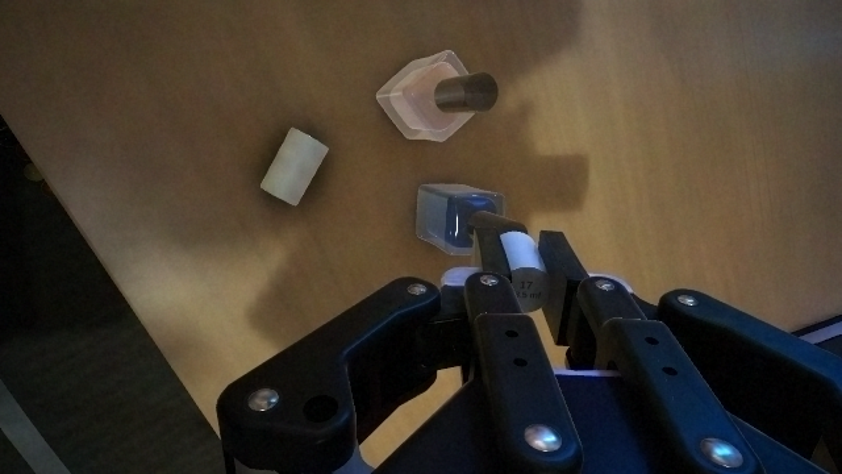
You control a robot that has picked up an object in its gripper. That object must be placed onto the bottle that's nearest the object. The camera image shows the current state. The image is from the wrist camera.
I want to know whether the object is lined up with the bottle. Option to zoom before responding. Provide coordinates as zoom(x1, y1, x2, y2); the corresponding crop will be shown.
zoom(440, 150, 620, 330)
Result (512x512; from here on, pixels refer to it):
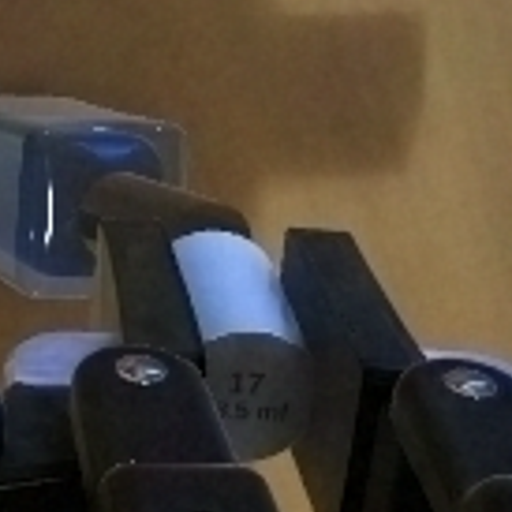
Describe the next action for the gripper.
Tilt the object's tail end 19 degrees toward the top of the picture and 18 degrees away from the viewer, pivoting on its leading end. Shift the object 5.1 mm toward the top of the picture and 2.7 mm away from the viewer. Then slide it straight on.
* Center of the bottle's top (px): (210, 251)
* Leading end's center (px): (208, 293)
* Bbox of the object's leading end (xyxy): [140, 230, 277, 354]
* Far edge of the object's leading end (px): (266, 323)
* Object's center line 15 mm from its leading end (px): (227, 347)
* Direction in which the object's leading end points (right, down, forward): [0.03, -0.39, 0.92]
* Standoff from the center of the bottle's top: 7.0 mm
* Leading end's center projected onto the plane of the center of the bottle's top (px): (179, 280)
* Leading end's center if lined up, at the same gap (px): (240, 262)
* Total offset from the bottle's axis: 5.8 mm
